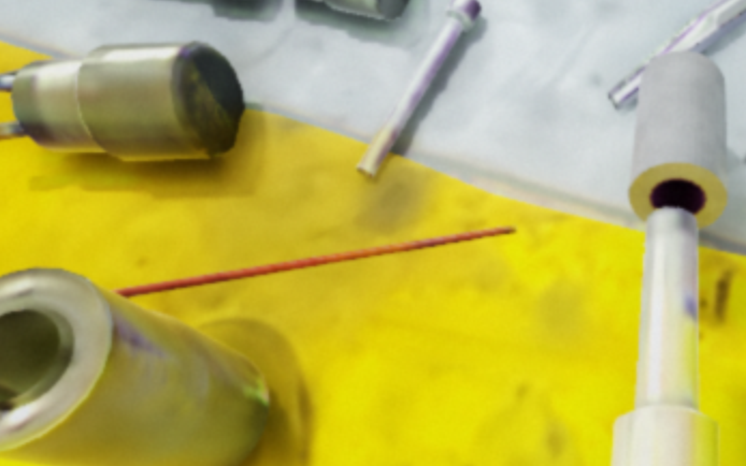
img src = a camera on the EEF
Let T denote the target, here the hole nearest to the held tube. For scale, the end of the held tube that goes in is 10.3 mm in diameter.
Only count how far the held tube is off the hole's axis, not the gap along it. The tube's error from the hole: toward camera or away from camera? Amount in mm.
Toward camera, 5.0 mm.
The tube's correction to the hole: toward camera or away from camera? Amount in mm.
Away from camera, 5.0 mm.
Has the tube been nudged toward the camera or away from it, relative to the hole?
Toward it
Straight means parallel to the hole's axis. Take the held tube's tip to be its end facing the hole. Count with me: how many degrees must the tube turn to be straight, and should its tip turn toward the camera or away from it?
9 degrees, away from the camera.
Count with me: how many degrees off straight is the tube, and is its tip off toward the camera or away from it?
9 degrees, toward the camera.
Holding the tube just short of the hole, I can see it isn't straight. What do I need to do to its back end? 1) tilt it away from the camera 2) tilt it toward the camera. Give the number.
2
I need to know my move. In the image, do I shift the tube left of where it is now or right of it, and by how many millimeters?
Right of it, 1.1 mm
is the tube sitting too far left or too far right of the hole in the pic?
too far left
